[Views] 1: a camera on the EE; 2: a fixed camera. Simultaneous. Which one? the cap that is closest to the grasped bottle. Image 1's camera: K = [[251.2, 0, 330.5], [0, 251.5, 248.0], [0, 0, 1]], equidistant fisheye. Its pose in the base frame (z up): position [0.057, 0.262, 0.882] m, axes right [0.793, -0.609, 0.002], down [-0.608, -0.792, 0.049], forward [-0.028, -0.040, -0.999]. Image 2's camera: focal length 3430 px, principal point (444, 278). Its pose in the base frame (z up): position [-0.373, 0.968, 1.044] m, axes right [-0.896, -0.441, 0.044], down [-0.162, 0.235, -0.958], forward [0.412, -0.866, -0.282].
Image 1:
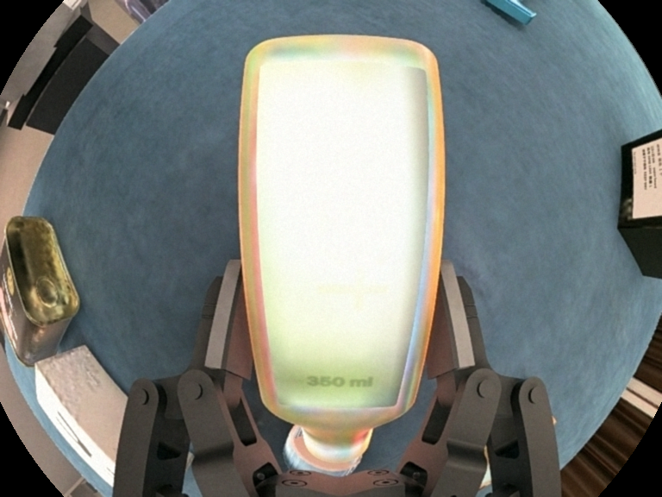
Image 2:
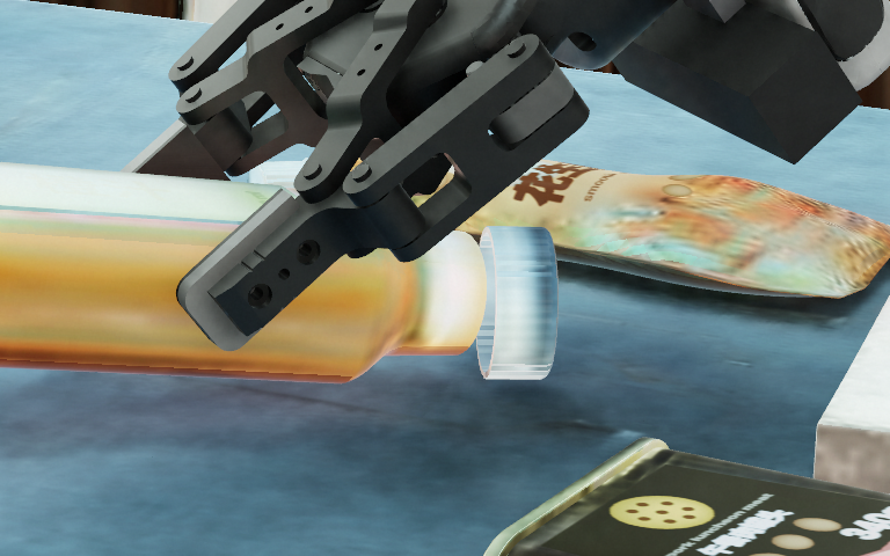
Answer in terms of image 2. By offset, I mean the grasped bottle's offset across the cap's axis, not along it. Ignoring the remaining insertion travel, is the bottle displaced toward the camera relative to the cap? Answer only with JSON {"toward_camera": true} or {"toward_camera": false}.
{"toward_camera": false}
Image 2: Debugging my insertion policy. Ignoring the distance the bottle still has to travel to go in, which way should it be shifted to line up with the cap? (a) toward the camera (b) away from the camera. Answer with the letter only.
a
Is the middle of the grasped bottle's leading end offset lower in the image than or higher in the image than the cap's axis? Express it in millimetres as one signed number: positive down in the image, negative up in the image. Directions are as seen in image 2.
-2
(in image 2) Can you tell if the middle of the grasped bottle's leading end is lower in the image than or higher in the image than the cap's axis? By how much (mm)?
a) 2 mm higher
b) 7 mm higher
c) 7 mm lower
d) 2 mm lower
a
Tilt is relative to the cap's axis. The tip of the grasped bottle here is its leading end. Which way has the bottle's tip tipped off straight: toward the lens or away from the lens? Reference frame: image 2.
Away from the lens, by 21°.
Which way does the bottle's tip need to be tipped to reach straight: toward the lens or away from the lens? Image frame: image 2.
Toward the lens, by 21°.
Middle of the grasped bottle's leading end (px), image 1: (336, 437)
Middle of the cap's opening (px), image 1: (327, 442)
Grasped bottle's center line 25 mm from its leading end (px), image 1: (337, 406)
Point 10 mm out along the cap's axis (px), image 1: (333, 431)
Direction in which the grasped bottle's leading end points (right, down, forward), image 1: [0.00, 0.98, 0.20]
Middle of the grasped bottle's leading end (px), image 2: (456, 293)
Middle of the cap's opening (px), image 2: (485, 302)
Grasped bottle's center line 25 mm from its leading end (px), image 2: (372, 287)
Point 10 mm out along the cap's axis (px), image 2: (448, 302)
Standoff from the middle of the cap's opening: 7 mm
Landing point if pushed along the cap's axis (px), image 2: (484, 293)
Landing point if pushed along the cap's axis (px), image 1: (332, 445)
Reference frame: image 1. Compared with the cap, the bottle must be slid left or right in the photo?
Left
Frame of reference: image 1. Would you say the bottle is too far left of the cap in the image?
No
